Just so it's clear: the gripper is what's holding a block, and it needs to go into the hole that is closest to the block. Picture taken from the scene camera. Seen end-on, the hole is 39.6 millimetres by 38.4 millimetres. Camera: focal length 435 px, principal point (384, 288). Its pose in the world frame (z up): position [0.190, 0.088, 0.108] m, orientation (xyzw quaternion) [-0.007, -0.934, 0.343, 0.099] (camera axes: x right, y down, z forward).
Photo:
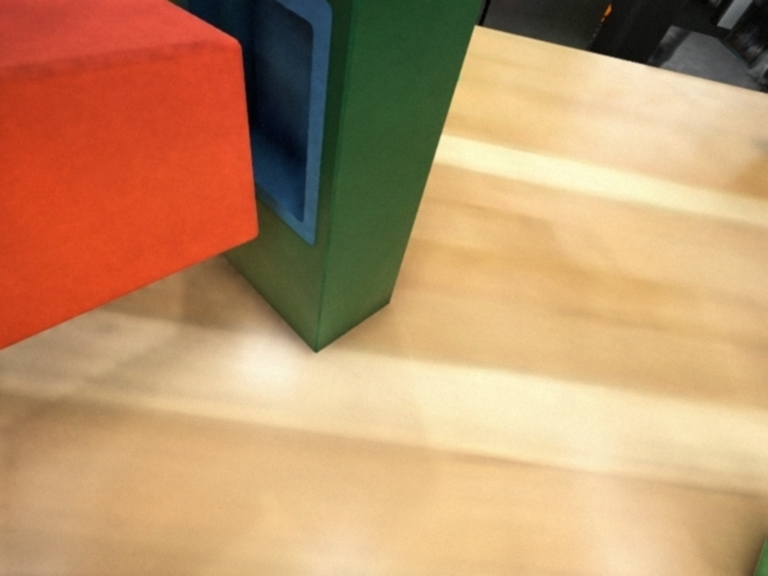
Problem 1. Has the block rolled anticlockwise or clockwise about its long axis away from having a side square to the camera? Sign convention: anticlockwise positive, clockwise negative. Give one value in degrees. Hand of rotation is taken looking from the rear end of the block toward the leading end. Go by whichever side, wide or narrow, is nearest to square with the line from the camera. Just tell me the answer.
-26
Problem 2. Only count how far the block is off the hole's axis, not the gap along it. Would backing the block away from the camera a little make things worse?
Yes
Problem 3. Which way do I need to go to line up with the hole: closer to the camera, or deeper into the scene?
Closer to the camera.
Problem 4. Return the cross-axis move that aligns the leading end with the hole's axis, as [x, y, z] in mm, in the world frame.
[-3.0, 3.5, 4.7]
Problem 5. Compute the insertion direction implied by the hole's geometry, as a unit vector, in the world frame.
[-0.76, -0.65, 0.00]
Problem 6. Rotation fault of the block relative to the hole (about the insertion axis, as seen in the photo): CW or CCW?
CCW
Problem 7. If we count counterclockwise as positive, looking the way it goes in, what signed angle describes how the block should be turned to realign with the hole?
-5°
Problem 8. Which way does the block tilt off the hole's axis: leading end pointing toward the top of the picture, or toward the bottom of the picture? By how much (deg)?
Down, 1°
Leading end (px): (201, 115)
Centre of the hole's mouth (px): (246, 95)
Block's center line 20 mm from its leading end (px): (94, 139)
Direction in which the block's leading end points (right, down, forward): [0.69, -0.44, 0.57]
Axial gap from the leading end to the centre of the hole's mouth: 7.7 mm
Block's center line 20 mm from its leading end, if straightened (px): (95, 142)
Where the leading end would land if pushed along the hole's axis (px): (235, 107)
